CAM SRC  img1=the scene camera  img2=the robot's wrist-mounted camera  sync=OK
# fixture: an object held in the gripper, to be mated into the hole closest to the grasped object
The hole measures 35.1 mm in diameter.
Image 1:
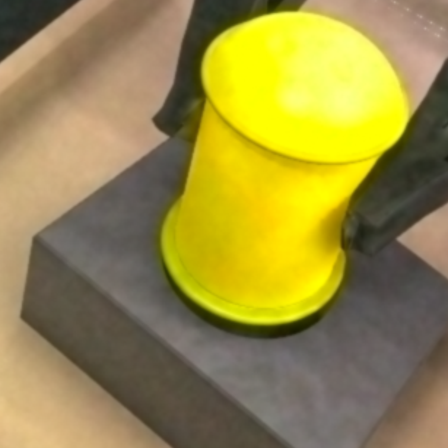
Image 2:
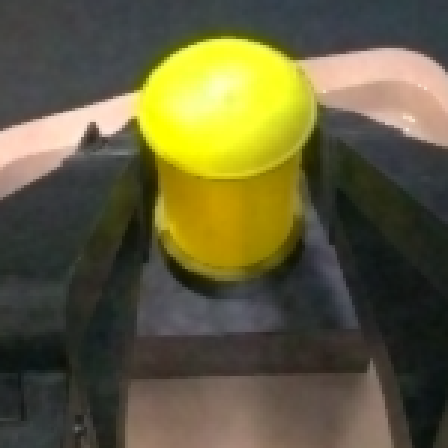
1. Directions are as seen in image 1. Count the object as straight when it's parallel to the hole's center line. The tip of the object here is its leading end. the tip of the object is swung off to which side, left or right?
right
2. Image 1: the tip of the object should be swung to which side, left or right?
left
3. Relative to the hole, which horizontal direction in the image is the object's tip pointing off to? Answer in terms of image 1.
Right
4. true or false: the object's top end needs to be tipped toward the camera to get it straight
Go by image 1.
true
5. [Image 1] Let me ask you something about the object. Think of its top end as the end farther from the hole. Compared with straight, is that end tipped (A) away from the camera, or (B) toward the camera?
A
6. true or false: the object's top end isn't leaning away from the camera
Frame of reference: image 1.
false
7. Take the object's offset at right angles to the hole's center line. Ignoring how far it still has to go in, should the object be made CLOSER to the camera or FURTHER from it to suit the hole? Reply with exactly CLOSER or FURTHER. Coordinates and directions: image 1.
FURTHER
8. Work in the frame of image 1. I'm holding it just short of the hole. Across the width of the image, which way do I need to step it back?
To the right.
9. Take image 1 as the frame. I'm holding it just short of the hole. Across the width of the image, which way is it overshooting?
To the left.
